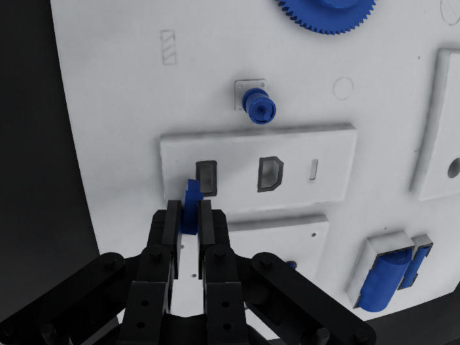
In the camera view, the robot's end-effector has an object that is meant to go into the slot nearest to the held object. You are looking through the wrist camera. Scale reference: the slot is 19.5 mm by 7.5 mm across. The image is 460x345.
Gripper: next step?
Tilt the object's back end 4 degrees right and 14 degrees closer to the camera, pivoting on its leading end. Roll it 14 degrees counterclockwise, as seen from its back end. Shift the object 9.8 mm right and 2.9 mm closer to the camera. Then slide it straight in.

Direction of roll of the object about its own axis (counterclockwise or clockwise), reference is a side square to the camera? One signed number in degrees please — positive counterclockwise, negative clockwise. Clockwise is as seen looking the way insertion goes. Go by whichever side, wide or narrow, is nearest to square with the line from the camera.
-12

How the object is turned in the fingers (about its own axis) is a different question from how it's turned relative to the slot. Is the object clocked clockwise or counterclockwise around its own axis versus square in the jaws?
Clockwise

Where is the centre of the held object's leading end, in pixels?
(190, 190)

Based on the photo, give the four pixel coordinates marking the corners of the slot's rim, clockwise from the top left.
(199, 164), (213, 164), (213, 193), (200, 194)

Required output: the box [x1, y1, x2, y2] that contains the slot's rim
[199, 164, 213, 194]

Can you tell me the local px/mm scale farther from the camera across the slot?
1.5

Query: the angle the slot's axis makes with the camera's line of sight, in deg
32

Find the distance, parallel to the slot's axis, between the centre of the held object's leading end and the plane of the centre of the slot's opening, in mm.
5.0 mm

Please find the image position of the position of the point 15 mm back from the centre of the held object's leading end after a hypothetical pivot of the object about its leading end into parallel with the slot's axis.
(191, 206)

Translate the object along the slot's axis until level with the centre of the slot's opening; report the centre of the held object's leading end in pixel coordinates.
(189, 185)
